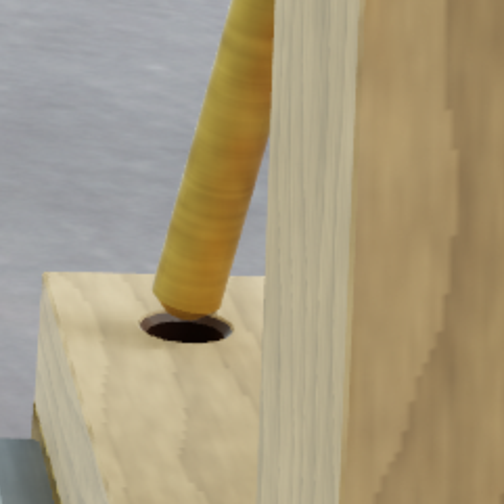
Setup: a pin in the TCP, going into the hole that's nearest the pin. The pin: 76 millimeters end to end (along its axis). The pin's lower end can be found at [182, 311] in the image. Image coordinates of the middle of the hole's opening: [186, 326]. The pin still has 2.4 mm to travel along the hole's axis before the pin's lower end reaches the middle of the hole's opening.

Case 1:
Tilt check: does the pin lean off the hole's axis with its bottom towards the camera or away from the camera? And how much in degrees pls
5° away

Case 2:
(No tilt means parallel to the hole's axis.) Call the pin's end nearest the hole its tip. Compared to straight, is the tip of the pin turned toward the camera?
No

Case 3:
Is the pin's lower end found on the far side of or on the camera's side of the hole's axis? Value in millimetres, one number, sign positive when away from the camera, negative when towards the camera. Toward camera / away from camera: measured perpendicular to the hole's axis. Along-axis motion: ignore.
-3

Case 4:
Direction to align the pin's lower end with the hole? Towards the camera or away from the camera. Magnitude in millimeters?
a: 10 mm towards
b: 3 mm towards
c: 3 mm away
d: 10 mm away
c

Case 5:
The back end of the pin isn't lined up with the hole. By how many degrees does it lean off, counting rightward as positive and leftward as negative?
+10°

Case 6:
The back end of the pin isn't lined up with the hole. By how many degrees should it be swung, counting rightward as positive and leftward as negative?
-10°

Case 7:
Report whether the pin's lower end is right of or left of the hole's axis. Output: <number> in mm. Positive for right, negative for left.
0
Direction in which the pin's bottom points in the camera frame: [-0.25, 0.85, 0.45]
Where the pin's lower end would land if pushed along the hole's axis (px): [180, 338]
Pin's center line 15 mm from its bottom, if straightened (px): [195, 140]
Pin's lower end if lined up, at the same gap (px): [188, 299]
